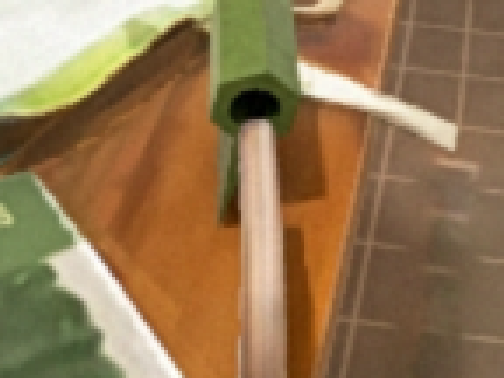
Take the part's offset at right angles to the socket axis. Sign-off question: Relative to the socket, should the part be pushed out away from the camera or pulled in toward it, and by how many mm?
Out away from the camera, 2.9 mm
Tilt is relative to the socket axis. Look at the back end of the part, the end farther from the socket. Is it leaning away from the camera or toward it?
Toward it
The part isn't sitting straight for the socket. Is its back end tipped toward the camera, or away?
Toward
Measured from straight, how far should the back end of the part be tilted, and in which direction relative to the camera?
6°, away from the camera
